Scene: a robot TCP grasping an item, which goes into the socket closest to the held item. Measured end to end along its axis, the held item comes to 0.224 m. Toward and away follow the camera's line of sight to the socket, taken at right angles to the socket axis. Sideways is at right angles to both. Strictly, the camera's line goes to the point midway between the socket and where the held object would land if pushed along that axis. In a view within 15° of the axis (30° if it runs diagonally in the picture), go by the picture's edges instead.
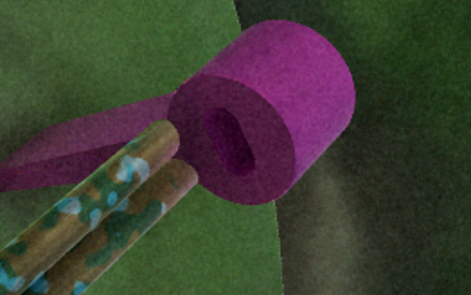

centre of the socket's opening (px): (229, 142)
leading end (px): (177, 151)
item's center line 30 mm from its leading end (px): (75, 242)
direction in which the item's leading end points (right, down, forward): [0.60, -0.51, 0.62]
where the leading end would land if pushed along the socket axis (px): (220, 112)
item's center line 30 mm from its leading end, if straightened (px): (75, 243)
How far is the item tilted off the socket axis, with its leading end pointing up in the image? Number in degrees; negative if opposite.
0
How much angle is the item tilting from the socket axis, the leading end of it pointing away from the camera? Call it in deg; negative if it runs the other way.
0
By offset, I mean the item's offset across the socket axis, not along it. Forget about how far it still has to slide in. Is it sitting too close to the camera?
Yes
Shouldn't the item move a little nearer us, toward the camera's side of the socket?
No
